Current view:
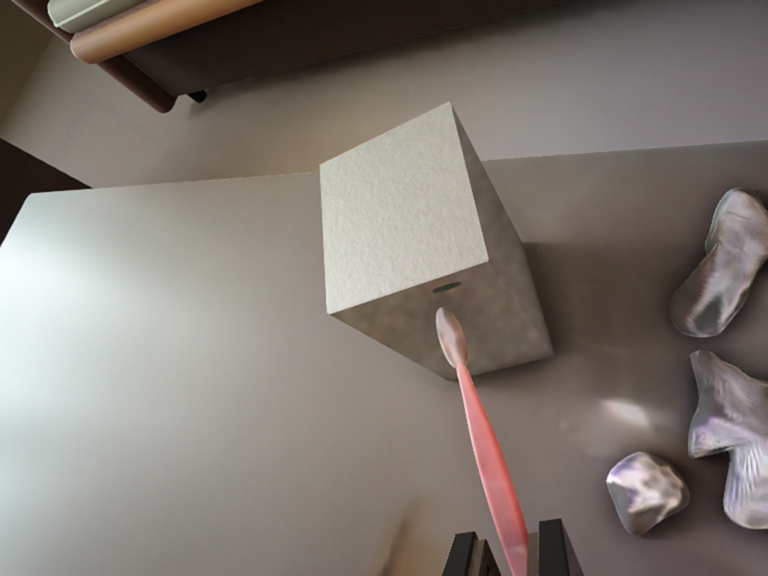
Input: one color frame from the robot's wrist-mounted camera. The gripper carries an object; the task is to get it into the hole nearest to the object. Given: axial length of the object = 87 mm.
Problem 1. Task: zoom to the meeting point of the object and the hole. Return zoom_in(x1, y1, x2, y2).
zoom_in(370, 230, 550, 410)
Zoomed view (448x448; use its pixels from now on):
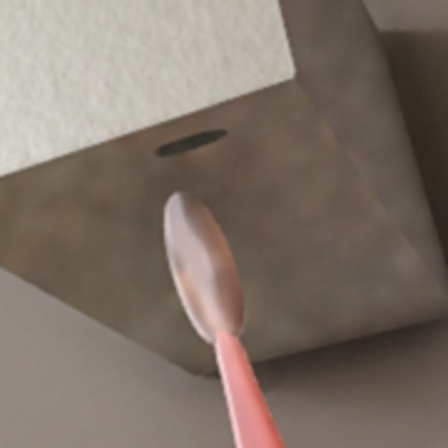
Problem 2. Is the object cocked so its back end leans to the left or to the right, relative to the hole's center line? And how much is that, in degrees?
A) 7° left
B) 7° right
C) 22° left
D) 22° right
B
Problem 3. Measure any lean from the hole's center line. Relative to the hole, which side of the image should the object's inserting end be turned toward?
Right
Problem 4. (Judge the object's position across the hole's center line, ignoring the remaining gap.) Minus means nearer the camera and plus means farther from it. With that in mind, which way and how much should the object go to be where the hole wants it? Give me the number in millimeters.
-8.2 mm
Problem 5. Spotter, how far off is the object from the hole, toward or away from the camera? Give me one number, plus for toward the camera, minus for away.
-8.2 mm
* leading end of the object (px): x=178, y=195
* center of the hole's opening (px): x=190, y=143
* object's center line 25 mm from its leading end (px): x=253, y=425
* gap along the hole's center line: 0.0018 m
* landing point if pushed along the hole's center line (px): x=176, y=180
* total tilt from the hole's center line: 7°
